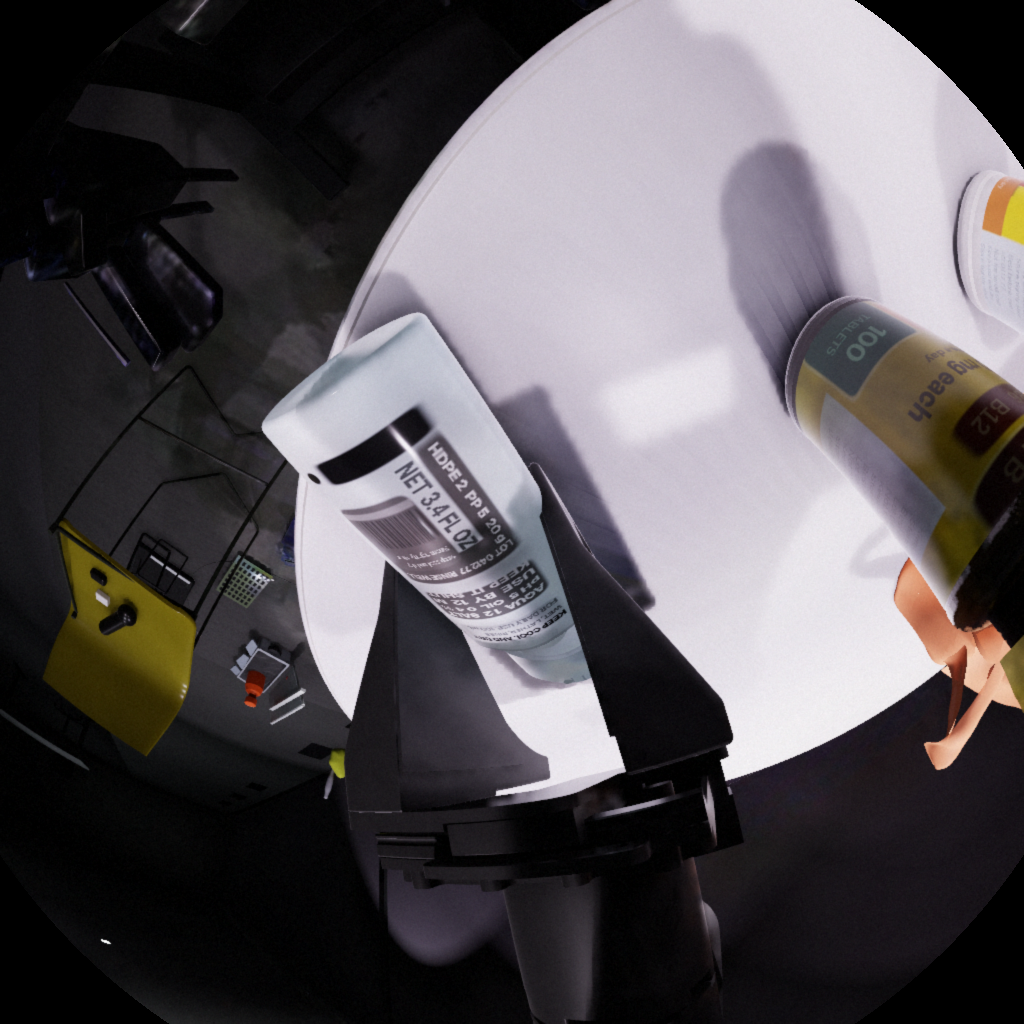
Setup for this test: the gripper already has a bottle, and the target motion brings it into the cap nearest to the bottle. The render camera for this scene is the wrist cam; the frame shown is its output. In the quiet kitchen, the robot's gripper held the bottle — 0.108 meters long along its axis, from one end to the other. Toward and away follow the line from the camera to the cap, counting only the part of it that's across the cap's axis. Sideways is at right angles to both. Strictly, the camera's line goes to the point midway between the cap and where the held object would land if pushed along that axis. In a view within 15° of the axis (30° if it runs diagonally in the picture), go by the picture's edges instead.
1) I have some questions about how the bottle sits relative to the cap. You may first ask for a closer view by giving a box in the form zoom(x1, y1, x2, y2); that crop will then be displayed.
zoom(460, 480, 660, 680)
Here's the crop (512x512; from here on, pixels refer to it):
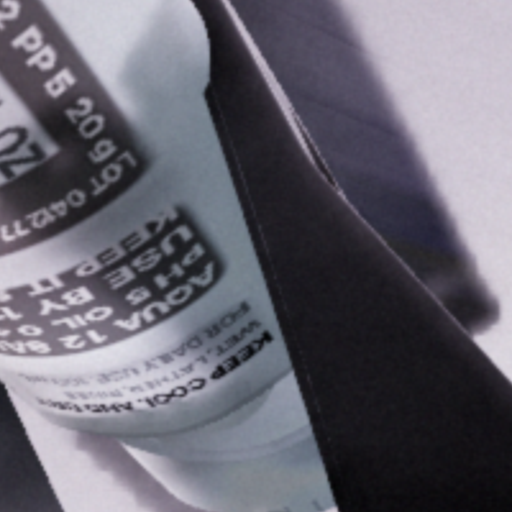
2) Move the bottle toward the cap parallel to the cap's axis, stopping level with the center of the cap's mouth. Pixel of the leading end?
[220, 375]
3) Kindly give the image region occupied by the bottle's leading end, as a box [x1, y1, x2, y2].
[160, 317, 280, 433]
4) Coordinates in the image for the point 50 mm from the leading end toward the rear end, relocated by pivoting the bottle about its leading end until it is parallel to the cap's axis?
[41, 145]
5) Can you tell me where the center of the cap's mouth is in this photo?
[252, 361]
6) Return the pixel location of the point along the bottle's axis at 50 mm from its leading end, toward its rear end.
[32, 156]
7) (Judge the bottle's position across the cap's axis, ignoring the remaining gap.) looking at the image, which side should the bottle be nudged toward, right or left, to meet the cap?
right
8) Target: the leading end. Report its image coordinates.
[219, 373]
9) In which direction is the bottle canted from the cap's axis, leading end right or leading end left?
right
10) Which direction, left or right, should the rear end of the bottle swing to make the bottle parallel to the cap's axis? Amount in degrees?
right, 2°
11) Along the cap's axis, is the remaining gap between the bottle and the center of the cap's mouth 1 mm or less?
yes
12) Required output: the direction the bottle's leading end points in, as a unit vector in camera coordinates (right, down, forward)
[0.45, 0.64, 0.62]
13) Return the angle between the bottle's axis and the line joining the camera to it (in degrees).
37°
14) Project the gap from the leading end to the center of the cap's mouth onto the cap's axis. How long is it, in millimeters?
0 mm
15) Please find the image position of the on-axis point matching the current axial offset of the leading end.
[251, 359]
